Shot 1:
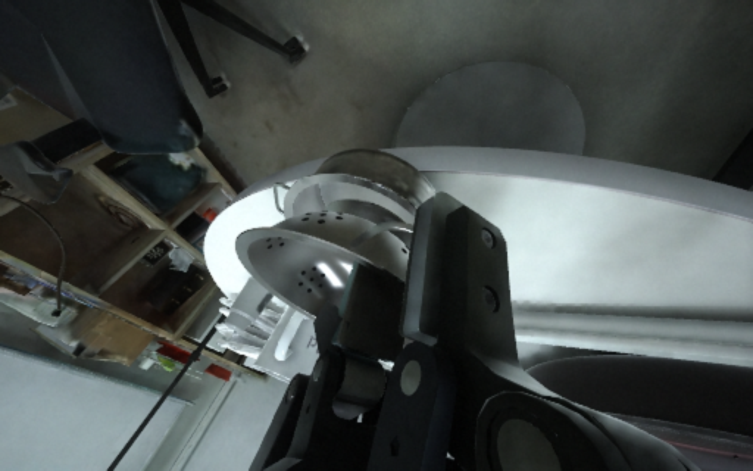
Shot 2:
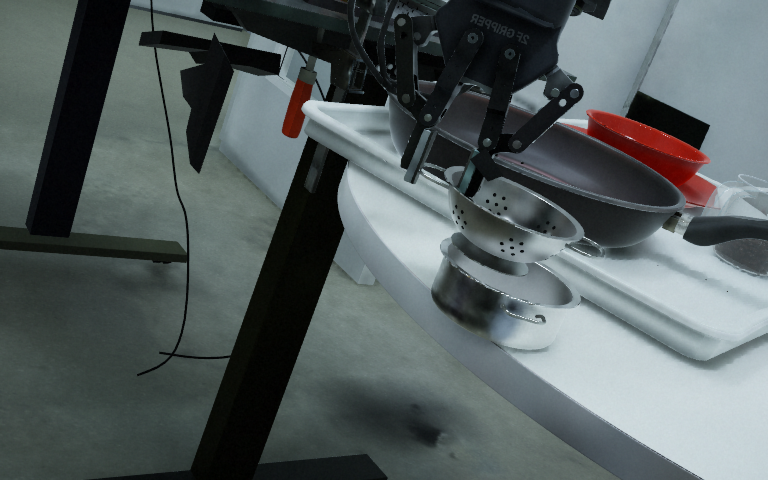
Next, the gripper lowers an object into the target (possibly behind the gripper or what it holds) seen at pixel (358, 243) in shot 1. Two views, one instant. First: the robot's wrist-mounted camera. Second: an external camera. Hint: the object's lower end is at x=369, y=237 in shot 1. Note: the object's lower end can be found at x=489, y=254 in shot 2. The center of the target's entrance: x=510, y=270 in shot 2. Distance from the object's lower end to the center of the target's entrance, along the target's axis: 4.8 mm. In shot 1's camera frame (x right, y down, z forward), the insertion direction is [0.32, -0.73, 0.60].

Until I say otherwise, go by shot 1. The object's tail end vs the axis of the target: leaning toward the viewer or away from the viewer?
Away
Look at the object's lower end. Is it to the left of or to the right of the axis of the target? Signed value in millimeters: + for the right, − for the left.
+4.4
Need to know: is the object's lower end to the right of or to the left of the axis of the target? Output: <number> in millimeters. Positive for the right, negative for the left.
+4.4
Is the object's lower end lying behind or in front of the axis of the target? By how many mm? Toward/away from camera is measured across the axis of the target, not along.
In front, 16.6 mm
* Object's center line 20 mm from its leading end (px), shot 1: x=354, y=267
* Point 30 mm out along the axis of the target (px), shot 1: x=337, y=285
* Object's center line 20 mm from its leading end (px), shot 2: x=501, y=228
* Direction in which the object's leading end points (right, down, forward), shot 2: [-0.38, 0.86, 0.33]
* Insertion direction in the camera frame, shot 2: [-0.34, 0.89, 0.31]
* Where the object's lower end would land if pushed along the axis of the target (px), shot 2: x=486, y=260
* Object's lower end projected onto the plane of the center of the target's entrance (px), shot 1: x=372, y=231
